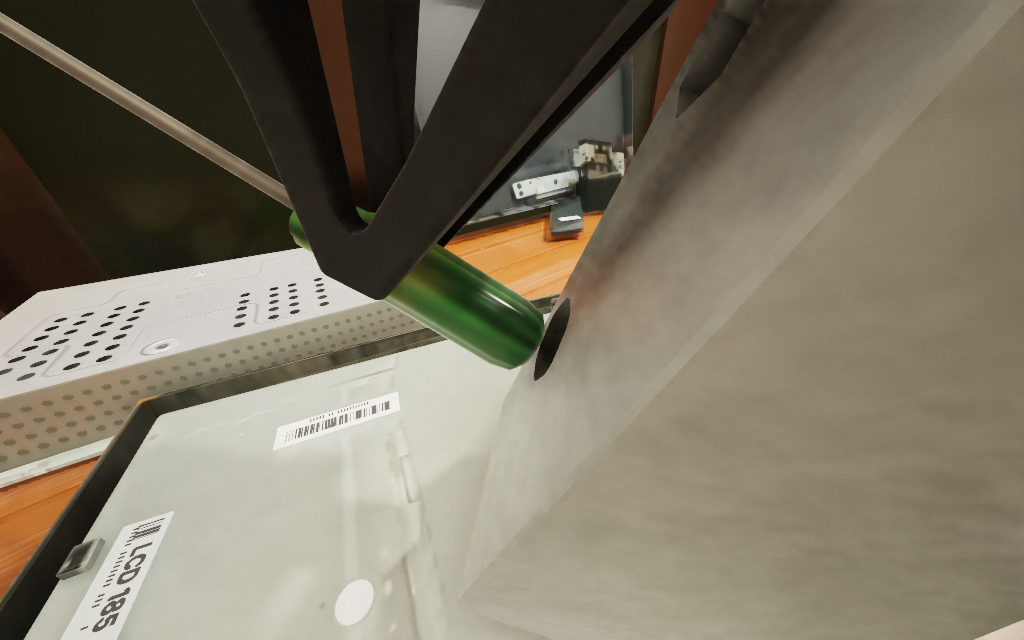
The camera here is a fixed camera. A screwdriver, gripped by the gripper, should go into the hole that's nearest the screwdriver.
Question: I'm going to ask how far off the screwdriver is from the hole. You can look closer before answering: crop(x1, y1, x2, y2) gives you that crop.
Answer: crop(370, 190, 650, 470)
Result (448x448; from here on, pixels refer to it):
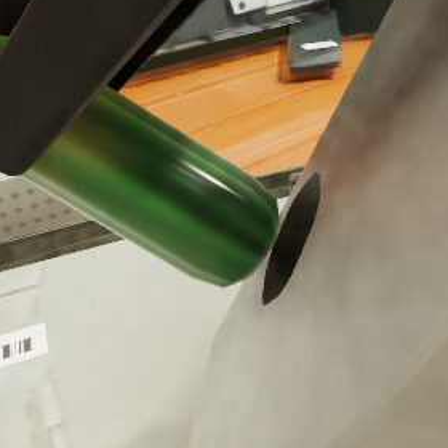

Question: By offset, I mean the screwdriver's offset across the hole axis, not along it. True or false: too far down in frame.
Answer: True

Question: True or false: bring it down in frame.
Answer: False

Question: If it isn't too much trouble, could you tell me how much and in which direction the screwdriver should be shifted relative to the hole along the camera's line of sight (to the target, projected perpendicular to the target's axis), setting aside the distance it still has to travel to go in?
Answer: 2.0 mm toward the camera

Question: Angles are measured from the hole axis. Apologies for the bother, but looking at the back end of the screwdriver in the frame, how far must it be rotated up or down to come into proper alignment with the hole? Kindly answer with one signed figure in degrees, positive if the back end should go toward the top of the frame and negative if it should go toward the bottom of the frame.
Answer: -9°

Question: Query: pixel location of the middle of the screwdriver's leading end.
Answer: [265, 253]

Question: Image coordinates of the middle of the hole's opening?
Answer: [289, 238]

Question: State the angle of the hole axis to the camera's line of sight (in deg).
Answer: 78

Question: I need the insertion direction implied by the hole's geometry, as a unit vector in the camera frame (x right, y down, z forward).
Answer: [0.93, 0.37, 0.07]

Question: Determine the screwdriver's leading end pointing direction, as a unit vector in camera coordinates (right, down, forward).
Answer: [0.85, 0.52, 0.07]

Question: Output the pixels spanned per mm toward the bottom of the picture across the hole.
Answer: 6.6

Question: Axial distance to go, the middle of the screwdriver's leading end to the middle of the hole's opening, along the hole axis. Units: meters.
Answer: 0.0023 m

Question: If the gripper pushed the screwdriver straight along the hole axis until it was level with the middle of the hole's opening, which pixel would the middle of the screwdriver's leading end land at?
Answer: [279, 258]
